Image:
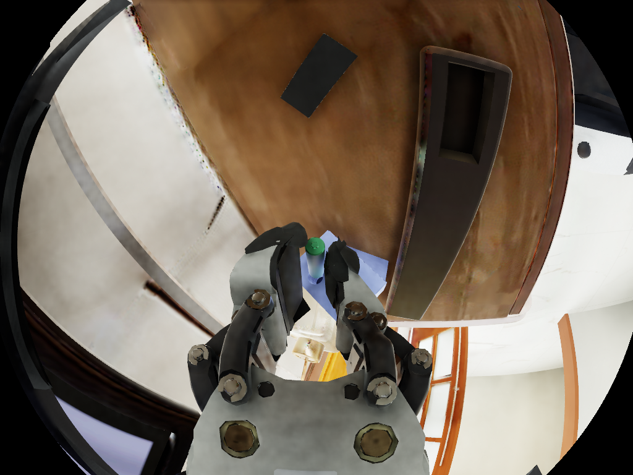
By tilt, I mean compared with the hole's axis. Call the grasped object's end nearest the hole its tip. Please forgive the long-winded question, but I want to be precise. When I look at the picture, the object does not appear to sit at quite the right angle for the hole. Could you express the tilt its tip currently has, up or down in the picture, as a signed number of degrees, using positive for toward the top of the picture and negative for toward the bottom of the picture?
-4°
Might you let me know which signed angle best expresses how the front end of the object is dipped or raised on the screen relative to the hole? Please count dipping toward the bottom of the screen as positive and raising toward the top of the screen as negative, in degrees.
+4°
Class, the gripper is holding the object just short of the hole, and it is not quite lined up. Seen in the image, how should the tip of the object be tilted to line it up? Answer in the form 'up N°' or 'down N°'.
up 4°
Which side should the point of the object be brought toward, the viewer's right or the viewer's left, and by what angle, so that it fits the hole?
The viewer's right, 12°
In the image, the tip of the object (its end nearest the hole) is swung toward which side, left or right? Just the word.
left
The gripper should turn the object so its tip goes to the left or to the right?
So the tip goes to the right.
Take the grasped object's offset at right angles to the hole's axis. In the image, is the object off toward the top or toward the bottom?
Top
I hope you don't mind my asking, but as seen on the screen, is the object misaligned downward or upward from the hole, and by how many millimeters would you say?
Upward, 3.0 mm
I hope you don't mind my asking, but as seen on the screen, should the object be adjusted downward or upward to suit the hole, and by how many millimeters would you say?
Downward, 3.0 mm
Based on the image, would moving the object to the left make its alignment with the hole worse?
No
